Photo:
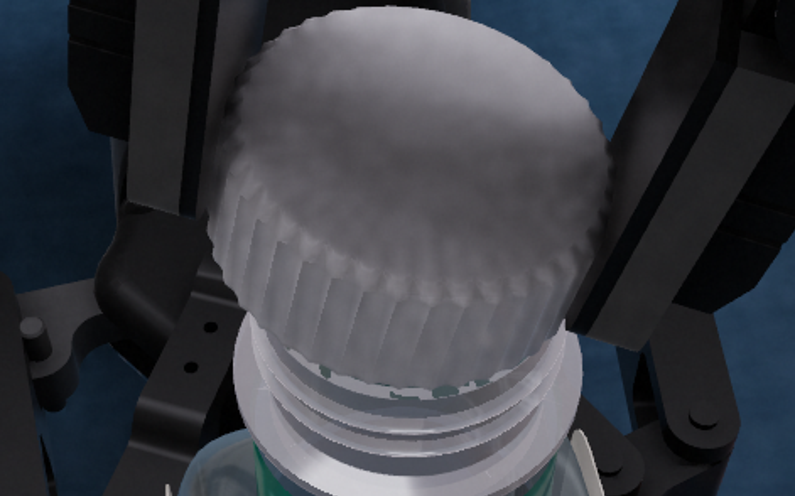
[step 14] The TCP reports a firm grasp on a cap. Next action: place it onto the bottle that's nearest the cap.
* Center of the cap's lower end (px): [394, 234]
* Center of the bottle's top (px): [408, 275]
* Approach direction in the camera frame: [0.05, 0.61, 0.79]
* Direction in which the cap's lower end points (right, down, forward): [-0.15, 0.58, 0.80]
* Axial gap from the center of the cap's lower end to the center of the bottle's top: 5.8 mm
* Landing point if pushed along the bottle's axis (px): [393, 272]
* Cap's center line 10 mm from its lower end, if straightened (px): [394, 161]
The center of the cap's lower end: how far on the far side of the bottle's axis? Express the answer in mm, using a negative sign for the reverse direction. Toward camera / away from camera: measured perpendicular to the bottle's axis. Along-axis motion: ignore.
0.4
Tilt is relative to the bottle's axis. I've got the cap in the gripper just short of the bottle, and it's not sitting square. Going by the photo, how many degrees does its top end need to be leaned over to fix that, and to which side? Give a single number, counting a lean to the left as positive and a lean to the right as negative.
12°
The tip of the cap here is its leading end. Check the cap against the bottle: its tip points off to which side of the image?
Left
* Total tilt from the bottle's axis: 12°
